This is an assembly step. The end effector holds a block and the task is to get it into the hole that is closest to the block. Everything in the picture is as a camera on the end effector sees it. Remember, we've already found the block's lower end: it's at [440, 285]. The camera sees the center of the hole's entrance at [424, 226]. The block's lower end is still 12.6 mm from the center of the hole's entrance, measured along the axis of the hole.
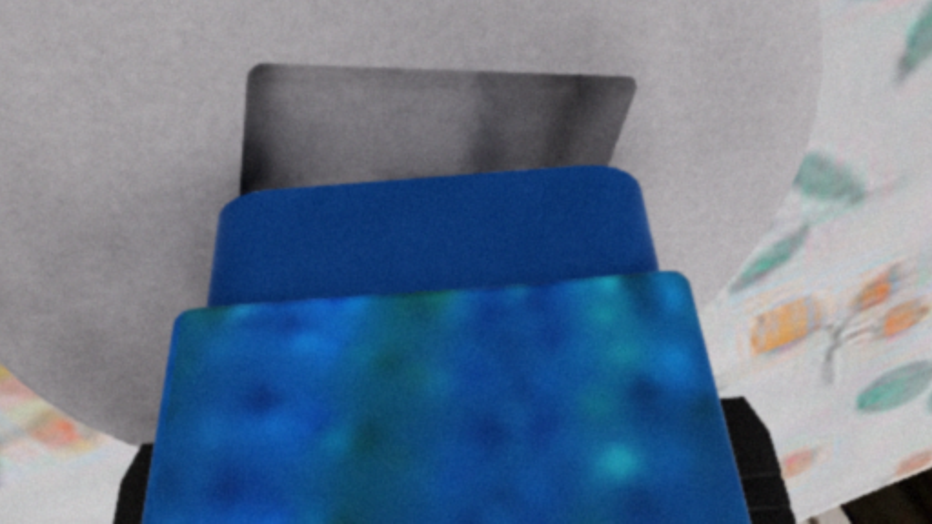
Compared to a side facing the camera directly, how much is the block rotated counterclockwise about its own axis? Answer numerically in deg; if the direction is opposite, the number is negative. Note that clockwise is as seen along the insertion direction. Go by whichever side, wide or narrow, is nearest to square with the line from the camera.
3

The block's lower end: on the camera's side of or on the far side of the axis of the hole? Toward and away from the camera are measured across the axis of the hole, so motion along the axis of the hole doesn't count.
Far side

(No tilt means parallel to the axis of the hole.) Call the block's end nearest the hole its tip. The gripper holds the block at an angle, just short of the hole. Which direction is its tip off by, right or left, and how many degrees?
Right, 14 degrees

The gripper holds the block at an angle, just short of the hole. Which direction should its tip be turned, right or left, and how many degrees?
Left, 14 degrees

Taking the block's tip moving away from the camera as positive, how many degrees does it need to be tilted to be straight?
11°

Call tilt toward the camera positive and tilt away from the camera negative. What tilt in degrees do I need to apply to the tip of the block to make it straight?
-11°

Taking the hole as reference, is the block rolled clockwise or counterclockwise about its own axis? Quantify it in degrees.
Counterclockwise, 17 deg

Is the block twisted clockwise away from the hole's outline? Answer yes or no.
No
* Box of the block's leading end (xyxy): [202, 157, 649, 373]
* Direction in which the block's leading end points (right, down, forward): [-0.06, -0.81, 0.58]
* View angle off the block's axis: 61 deg
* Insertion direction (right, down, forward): [-0.26, -0.64, 0.72]
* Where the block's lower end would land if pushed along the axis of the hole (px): [422, 232]
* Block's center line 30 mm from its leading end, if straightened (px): [495, 447]
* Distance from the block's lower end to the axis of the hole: 1.4 mm
